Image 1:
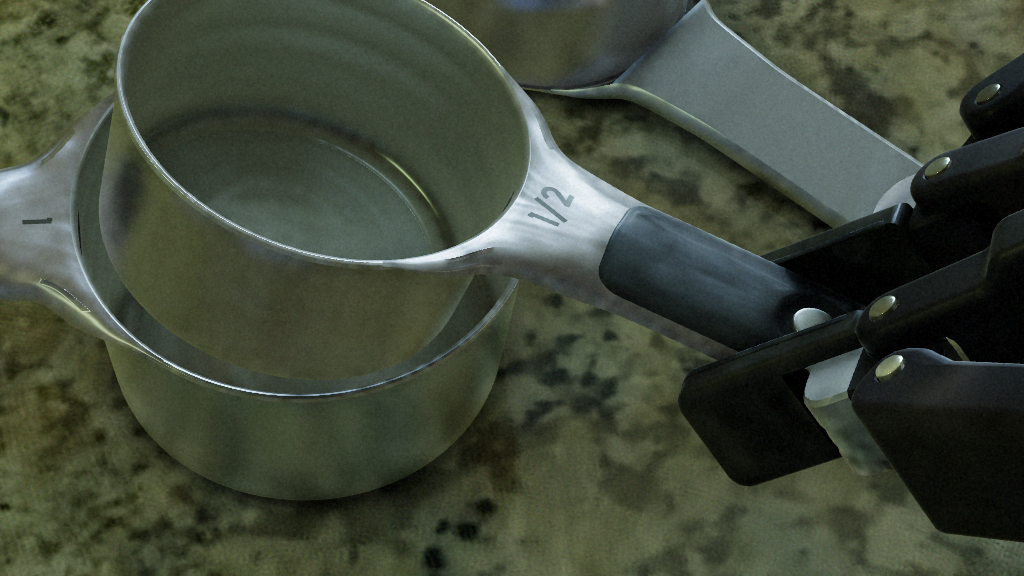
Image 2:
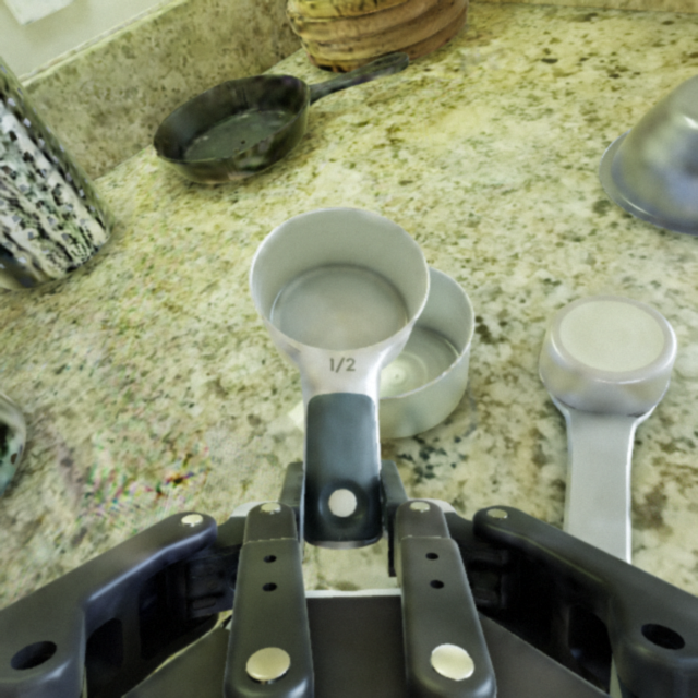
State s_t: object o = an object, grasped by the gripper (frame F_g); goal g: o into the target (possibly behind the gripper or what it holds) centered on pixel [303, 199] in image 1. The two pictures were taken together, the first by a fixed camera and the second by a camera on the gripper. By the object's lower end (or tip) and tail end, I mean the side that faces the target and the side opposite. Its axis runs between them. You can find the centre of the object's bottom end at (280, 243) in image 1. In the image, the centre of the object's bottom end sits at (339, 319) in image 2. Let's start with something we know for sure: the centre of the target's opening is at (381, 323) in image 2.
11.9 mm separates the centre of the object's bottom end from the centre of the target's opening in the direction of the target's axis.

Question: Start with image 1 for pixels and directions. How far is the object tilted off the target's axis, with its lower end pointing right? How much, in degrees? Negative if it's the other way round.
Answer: -15

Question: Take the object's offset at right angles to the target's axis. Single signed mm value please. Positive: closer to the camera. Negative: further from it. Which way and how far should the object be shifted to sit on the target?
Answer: -17.9

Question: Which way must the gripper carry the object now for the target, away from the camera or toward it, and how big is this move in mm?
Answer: Away from the camera, 17.9 mm.

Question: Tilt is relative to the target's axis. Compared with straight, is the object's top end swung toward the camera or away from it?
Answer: The top end is swung away from the camera.

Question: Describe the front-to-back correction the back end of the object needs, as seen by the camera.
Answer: Leaning toward the camera
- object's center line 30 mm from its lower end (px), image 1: (322, 124)
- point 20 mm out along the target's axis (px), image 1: (300, 133)
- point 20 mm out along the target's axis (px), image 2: (373, 294)
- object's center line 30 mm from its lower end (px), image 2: (339, 280)
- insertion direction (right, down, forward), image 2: [0.23, 0.61, 0.76]
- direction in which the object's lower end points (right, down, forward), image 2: [-0.02, 0.48, 0.88]
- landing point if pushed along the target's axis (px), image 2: (345, 335)
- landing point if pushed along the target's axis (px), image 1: (282, 280)

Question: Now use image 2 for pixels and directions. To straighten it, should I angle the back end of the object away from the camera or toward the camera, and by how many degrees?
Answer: Away from the camera, 13 degrees

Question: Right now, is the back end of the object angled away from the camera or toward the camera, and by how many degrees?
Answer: Toward the camera, 13 degrees
